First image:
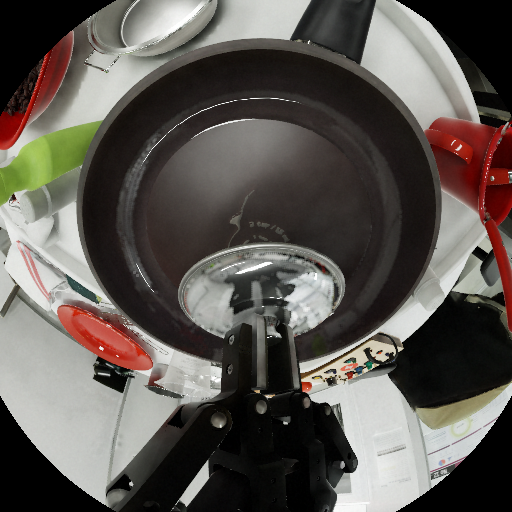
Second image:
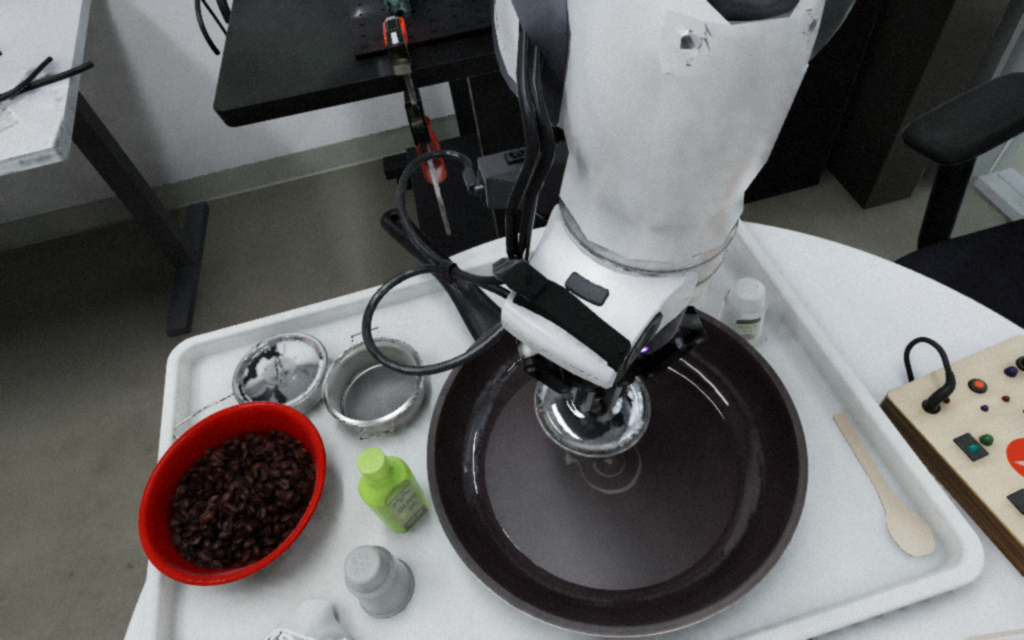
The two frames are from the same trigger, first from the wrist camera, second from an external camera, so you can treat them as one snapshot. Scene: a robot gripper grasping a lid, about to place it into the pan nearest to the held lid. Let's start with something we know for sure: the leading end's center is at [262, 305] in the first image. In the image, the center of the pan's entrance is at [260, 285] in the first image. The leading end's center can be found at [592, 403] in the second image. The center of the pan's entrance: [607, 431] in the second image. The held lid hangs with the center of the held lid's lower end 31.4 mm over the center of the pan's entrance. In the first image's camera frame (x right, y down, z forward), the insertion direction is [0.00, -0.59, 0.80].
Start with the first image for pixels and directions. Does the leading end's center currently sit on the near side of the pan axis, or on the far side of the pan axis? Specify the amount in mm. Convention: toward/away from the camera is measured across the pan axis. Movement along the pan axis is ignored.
near side, 15.6 mm
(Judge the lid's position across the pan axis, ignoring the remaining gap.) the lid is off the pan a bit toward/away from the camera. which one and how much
toward, 15.6 mm
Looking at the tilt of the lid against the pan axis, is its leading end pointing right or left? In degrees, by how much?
left, 2°
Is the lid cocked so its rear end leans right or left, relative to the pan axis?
right
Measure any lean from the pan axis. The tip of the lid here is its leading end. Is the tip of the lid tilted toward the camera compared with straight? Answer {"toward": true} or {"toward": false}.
{"toward": true}
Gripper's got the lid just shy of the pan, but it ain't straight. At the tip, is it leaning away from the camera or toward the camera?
Toward
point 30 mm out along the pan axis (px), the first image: [261, 318]
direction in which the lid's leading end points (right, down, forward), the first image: [-0.04, -0.69, 0.72]
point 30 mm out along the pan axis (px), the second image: [607, 414]
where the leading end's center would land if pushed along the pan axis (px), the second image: [592, 421]
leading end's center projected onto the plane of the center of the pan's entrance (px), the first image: [261, 269]
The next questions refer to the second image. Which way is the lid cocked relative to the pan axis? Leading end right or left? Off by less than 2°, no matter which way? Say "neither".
left
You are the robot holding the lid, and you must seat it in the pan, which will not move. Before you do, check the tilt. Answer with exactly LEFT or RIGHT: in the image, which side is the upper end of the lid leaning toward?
RIGHT
